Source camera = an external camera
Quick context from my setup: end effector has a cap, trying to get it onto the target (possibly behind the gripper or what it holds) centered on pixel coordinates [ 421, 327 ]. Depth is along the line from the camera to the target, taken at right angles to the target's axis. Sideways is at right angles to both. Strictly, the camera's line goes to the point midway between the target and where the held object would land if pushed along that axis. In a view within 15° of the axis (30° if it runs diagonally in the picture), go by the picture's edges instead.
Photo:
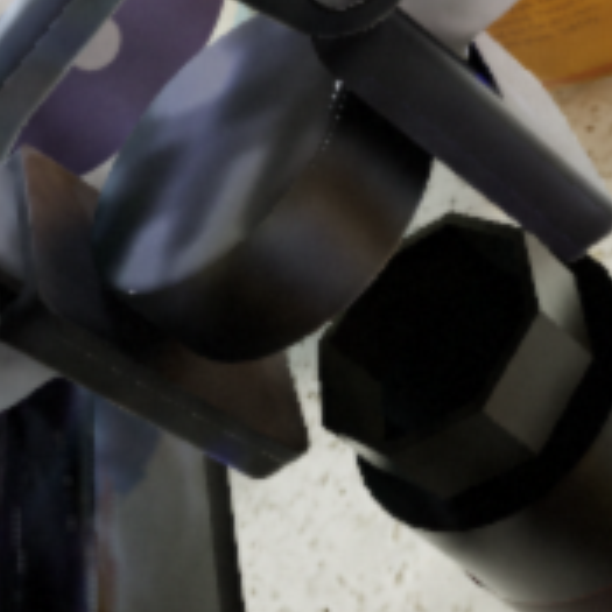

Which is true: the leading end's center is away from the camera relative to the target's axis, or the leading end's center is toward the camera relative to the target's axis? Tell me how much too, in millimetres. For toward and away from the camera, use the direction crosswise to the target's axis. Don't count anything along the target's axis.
4 mm away
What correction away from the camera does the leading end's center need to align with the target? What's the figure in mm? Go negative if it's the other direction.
-4
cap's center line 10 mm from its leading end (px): [228, 155]
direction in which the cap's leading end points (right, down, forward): [0.70, 0.57, 0.43]
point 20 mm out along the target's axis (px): [285, 214]
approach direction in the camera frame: [0.69, 0.57, 0.46]
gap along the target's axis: 16 mm
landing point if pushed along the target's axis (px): [405, 302]
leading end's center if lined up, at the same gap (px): [315, 239]
